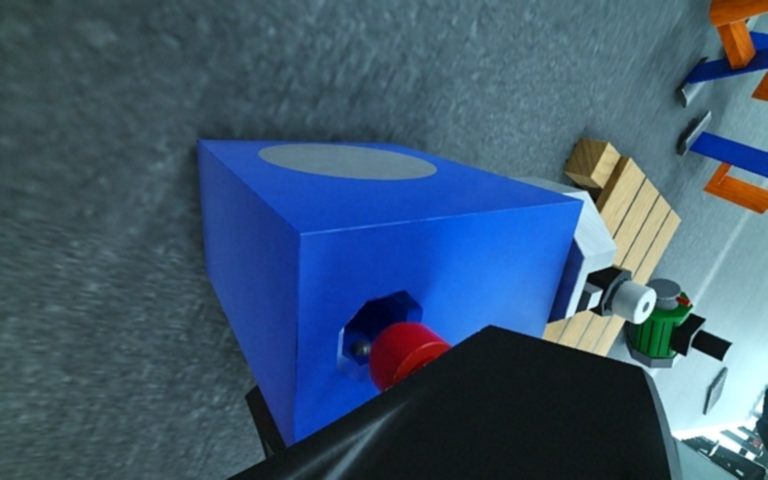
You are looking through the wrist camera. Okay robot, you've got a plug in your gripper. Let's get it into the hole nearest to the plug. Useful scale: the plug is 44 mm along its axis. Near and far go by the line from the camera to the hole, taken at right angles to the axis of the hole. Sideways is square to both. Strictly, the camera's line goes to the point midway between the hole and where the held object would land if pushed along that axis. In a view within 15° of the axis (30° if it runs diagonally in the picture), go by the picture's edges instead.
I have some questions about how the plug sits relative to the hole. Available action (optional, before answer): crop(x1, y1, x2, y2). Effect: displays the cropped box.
crop(260, 220, 450, 410)
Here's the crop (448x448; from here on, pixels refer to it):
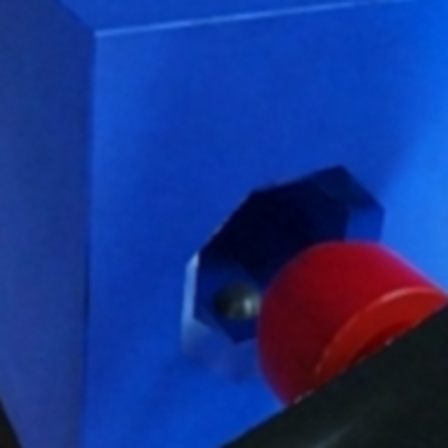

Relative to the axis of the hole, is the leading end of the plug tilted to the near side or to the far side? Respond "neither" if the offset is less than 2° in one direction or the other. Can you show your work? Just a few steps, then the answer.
If it were straight, the plug would be seen about 52° from end-on
It's seen about 45° from end-on
Its back end leans 52 - 45 = 7° to the near side, so its leading end points to the far side
Answer: Far side

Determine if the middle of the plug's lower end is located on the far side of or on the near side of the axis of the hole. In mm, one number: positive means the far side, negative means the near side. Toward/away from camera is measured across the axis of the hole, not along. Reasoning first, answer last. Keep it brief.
Leading end at [315, 302], hole at [287, 276]
Gap along the axis ≈ 4.1 mm
Pushed straight in, it lands at [291, 277]
Its miss has a component of 3.4 px to the far side
Scale that way ≈ 7.01 px/mm
Offset = 3.4 / 7.01 = 0.5 mm
Answer: 0.5
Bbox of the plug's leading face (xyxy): [250, 234, 376, 368]
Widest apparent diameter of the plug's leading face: 151 px
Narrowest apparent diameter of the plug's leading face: 107 px
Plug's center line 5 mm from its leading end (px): [345, 331]
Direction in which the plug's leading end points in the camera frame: [-0.49, -0.28, 0.83]
